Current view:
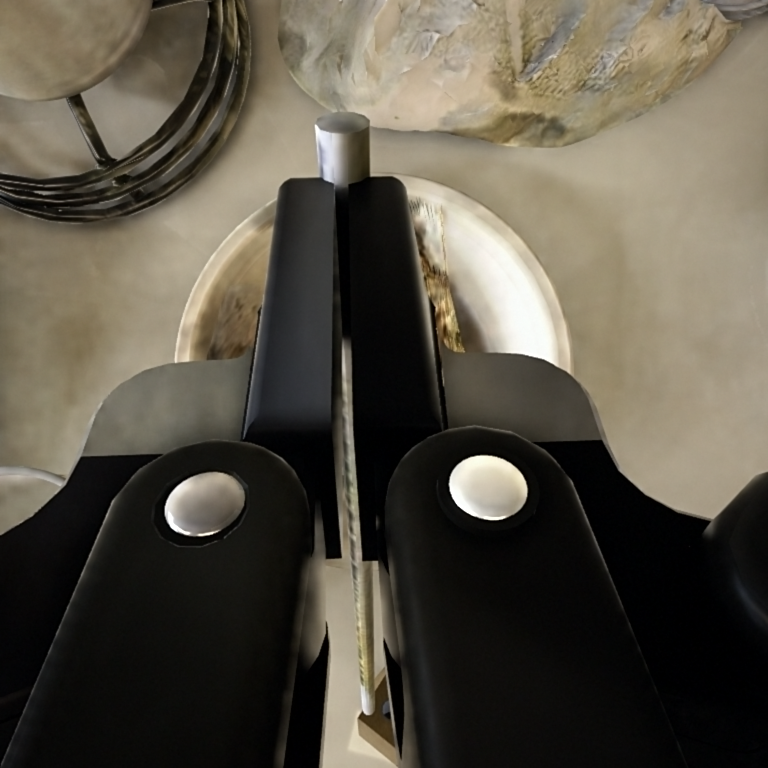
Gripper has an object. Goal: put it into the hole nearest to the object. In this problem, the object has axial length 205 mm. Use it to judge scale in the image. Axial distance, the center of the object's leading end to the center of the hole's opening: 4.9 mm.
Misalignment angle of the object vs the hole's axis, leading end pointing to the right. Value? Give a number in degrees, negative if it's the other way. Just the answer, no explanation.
1
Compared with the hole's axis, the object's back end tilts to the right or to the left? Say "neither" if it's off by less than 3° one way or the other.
neither
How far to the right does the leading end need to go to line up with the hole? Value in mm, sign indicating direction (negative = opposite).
8.1
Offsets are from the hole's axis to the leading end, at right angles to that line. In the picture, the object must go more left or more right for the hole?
More right
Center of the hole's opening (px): (391, 709)
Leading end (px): (368, 708)
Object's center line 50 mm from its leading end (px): (366, 657)
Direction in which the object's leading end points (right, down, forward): [-0.01, 0.70, 0.72]
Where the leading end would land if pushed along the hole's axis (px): (368, 710)
